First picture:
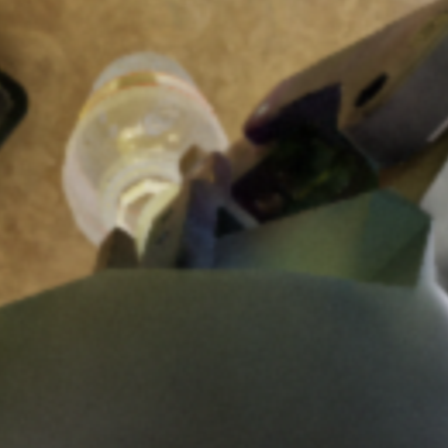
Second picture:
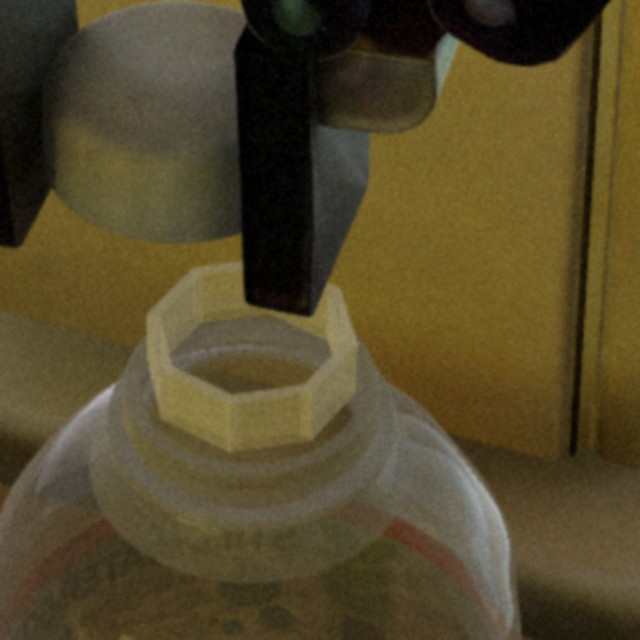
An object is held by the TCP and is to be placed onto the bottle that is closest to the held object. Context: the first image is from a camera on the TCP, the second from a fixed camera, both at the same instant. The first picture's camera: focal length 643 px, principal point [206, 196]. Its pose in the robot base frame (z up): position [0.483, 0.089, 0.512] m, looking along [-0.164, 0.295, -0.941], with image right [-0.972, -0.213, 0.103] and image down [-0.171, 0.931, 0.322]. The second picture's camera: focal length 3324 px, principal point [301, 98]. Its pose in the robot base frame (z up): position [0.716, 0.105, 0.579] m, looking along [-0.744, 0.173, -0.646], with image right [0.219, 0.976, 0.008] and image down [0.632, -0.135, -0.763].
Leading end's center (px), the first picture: [187, 231]
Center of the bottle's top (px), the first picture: [153, 222]
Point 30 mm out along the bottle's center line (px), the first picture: [156, 264]
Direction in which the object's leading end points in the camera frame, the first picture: [-0.11, -0.33, 0.94]
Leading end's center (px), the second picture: [178, 155]
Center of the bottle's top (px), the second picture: [251, 328]
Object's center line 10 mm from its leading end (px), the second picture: [177, 82]
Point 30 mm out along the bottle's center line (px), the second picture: [250, 116]
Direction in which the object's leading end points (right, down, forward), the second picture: [-0.01, 0.77, 0.64]
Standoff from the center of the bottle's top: 19.2 mm
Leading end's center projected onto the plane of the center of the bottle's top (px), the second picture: [181, 288]
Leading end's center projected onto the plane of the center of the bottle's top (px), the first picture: [182, 208]

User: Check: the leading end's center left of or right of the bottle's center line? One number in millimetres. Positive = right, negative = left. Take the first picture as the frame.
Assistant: 9.2

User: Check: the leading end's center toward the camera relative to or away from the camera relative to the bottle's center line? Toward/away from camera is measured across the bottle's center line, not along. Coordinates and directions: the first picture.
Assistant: Toward

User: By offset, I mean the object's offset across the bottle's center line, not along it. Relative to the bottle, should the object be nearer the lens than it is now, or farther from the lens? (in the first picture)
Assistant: Farther

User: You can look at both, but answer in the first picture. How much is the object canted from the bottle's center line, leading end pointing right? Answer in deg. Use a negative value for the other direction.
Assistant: 0

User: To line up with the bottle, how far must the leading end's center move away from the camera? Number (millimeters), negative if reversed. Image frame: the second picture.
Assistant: -6.4

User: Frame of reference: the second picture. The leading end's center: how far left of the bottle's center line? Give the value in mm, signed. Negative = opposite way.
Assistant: 7.5
